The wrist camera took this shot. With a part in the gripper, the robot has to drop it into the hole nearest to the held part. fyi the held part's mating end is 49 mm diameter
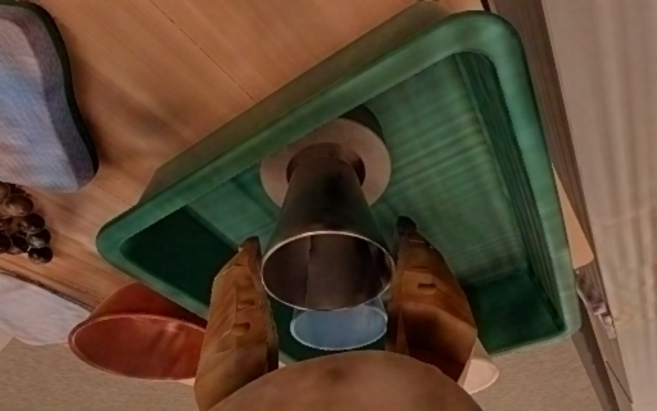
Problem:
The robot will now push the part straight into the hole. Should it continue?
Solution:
Yes. It's lined up and straight, so guide it straight in.
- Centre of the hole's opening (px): [325, 175]
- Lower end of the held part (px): [324, 181]
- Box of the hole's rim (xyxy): [286, 142, 365, 204]
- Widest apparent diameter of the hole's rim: 79 px
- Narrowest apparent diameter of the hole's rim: 62 px
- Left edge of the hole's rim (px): [286, 177]
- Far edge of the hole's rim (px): [327, 204]
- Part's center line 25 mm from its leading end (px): [325, 206]
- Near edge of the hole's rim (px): [324, 142]
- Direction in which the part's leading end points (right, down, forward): [-0.03, -0.69, 0.72]
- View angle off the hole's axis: 39 deg
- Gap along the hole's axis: 5 mm
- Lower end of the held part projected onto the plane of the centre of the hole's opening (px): [323, 176]
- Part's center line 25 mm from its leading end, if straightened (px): [325, 206]
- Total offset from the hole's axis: 2 mm
